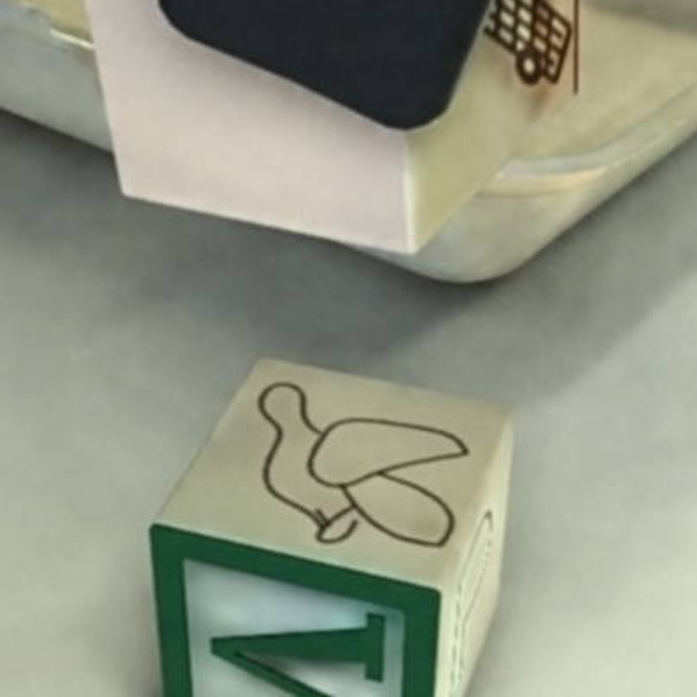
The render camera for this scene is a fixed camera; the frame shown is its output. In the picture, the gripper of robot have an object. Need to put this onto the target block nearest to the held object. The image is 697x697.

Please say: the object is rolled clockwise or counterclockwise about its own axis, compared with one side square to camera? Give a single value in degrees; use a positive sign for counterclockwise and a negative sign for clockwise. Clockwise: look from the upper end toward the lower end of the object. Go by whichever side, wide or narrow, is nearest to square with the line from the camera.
-32
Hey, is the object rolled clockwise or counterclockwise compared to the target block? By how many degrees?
Clockwise, 12°
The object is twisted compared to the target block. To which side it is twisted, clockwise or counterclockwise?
Clockwise
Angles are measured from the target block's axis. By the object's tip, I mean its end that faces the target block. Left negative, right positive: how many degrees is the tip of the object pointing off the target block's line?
6°
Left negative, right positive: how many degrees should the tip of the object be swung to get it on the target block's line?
-6°
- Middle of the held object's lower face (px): x=353, y=146
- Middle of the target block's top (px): x=341, y=462
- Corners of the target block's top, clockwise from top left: x=258, y=353, x=520, y=404, x=441, y=595, x=144, y=526
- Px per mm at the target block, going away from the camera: 6.1
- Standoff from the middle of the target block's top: 35.3 mm
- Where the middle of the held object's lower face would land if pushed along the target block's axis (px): x=348, y=462
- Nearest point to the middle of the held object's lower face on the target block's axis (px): x=344, y=146
